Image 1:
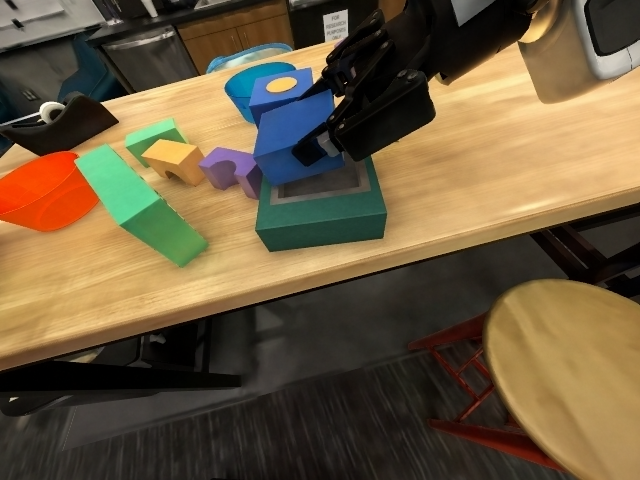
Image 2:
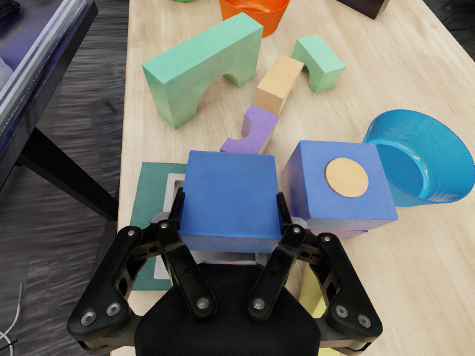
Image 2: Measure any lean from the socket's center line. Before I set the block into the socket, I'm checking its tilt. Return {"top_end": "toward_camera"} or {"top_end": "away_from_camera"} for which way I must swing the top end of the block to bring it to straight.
{"top_end": "toward_camera"}
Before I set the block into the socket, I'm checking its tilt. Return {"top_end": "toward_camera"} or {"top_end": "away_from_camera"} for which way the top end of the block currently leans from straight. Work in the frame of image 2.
{"top_end": "away_from_camera"}
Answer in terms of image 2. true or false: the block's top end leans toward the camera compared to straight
false
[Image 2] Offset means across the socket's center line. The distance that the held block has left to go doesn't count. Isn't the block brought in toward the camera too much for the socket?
No
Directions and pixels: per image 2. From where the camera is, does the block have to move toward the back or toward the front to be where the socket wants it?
front
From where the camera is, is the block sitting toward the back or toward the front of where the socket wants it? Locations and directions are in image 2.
back
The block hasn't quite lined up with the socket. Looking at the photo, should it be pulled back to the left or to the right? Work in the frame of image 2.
It should be pulled back to the left.
